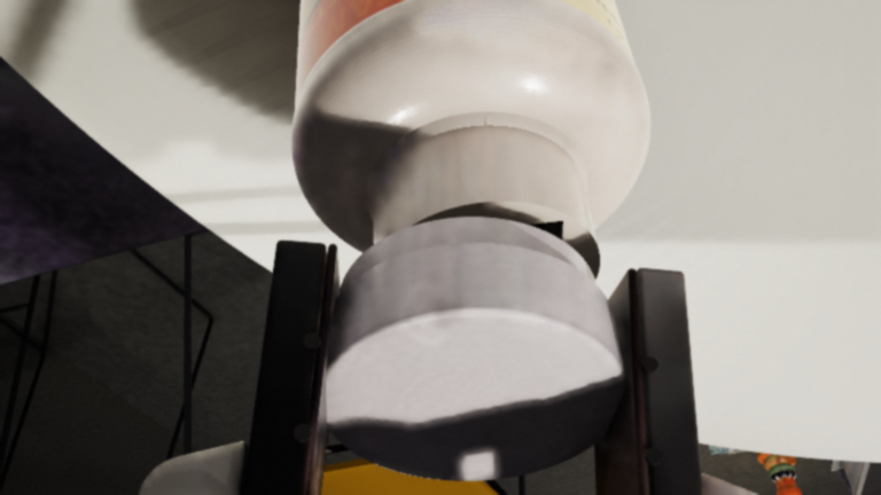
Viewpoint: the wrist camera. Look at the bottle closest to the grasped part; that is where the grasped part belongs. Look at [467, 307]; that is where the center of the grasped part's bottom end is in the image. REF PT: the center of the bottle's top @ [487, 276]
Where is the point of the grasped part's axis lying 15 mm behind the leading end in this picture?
[471, 398]
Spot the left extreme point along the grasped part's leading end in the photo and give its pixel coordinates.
[340, 317]
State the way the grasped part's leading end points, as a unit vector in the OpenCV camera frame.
[-0.01, -0.73, 0.68]
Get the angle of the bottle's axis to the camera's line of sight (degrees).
53.5°
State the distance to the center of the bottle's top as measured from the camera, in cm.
12.3 cm
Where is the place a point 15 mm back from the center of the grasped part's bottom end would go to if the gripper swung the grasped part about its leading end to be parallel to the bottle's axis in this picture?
[478, 402]
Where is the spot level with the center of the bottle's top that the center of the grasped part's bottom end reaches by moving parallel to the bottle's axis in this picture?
[465, 286]
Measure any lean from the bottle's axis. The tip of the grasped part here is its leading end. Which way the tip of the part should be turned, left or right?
It should be turned to the left.
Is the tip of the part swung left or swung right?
It's swung right.
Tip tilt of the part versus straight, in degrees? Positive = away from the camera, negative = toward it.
+4.5°
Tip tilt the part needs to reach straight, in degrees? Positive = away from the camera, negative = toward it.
-4.5°
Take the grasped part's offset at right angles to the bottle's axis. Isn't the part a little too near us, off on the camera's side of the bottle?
No
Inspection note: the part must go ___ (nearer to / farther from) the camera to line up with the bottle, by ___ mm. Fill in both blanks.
Nearer to, 1.9 mm
